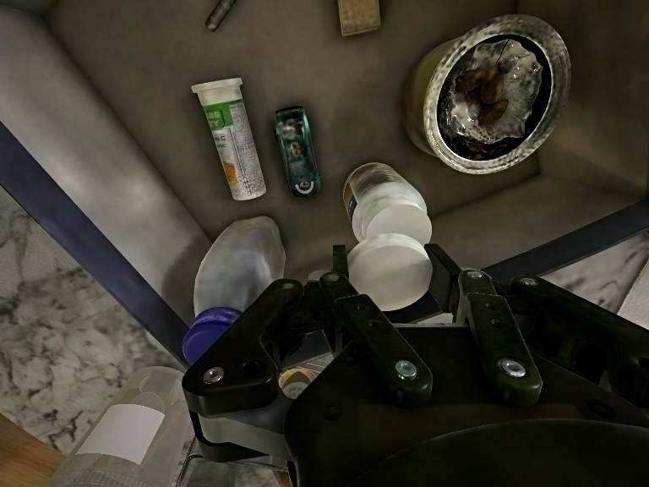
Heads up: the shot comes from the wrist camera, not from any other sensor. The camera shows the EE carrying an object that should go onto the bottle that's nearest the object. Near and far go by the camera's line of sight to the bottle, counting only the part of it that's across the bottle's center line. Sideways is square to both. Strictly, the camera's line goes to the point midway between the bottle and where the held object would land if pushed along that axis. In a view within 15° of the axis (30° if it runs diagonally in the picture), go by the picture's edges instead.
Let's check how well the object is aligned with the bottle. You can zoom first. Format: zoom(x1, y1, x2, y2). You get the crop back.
zoom(310, 170, 490, 350)
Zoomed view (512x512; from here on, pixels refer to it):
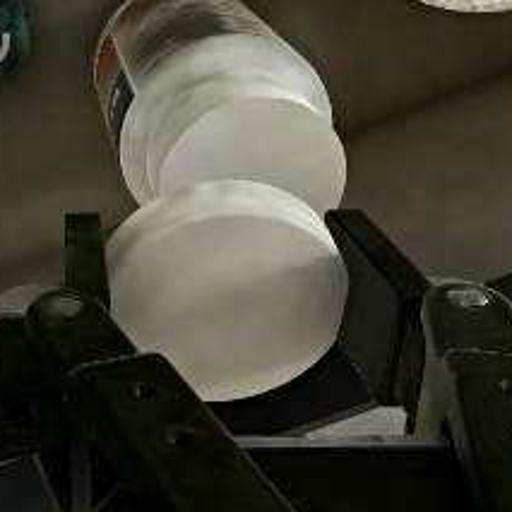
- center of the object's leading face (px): [213, 280]
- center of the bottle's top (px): [252, 186]
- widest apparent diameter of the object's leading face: 244 px
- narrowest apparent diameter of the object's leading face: 184 px
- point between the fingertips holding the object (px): [207, 252]
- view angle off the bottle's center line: 30 degrees
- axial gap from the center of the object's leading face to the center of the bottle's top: 23.4 mm
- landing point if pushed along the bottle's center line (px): [190, 224]
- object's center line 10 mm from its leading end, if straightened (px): [224, 308]
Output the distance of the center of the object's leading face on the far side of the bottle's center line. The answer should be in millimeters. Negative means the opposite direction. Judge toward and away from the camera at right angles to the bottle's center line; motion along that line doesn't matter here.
+2.0
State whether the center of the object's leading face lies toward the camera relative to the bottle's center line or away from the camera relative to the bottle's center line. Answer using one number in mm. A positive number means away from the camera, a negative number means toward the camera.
+2.0
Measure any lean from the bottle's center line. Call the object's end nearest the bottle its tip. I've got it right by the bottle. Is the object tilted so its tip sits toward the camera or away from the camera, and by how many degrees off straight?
Tip toward the camera, 6°
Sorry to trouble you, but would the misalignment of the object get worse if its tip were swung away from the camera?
No
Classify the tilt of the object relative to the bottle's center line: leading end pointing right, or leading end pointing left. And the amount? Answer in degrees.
right, 5 degrees
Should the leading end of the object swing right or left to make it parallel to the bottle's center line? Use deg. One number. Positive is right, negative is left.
-5
